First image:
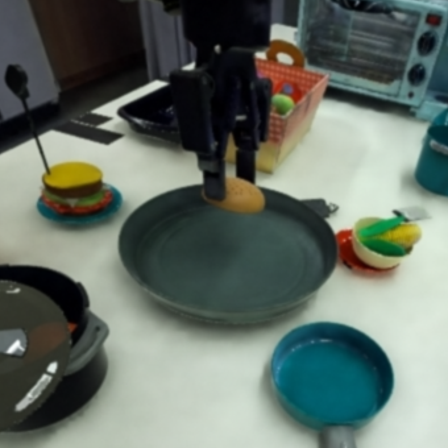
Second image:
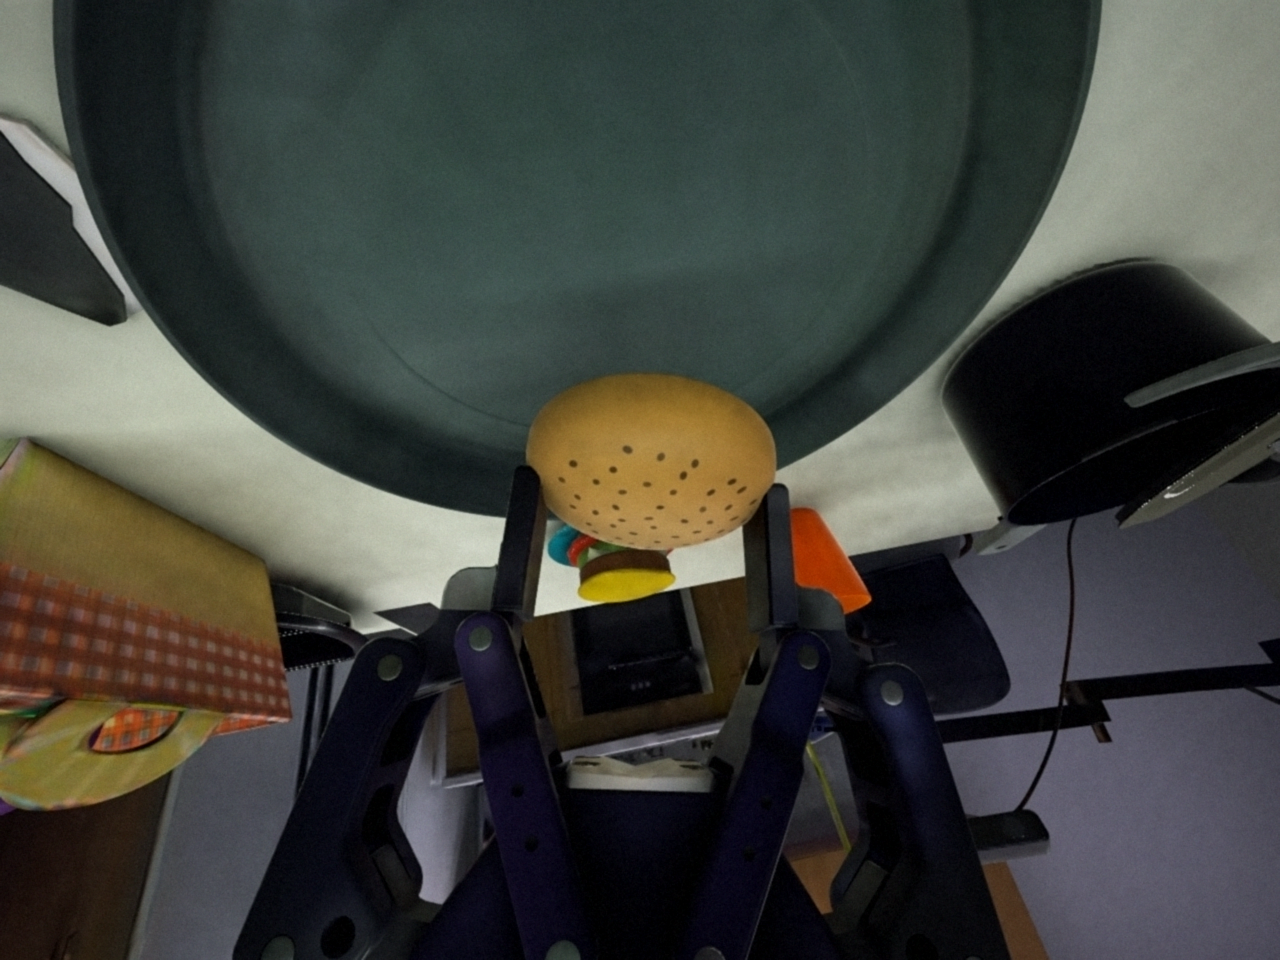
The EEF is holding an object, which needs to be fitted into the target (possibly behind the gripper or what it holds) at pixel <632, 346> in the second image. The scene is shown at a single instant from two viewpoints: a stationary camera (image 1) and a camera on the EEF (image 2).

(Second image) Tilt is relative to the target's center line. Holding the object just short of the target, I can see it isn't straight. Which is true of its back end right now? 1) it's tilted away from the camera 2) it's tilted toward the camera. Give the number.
2

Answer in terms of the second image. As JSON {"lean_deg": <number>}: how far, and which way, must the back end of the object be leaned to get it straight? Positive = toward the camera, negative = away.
{"lean_deg": -6}

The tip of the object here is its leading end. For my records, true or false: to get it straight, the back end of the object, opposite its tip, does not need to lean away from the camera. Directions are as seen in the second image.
False

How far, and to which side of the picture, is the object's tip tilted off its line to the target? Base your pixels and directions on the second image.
14° to the right

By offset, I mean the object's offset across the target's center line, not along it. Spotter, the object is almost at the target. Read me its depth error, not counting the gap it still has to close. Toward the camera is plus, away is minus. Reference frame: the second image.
-0.9 mm

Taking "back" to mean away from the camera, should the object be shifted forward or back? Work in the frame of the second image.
forward

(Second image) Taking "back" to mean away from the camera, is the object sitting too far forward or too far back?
too far back

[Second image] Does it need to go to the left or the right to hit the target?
right

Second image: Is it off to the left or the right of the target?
left

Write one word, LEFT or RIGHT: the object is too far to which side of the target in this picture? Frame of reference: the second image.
LEFT
